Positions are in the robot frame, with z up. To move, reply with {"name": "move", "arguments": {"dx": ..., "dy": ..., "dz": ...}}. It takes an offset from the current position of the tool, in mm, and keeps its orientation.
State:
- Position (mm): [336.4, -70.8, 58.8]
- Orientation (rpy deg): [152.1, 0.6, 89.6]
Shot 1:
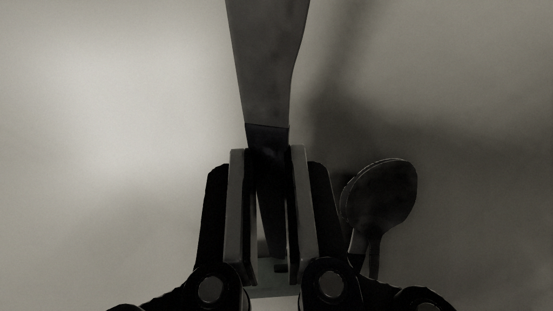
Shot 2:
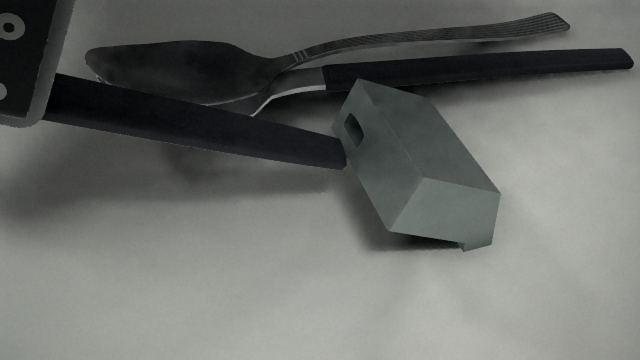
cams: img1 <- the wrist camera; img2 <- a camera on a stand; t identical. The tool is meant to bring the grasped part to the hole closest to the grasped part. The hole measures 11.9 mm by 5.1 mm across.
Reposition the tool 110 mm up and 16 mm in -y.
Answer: {"name": "move", "arguments": {"dx": 0.0, "dy": -16.0, "dz": 110.0}}

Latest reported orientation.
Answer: [152.1, 0.6, 89.6]
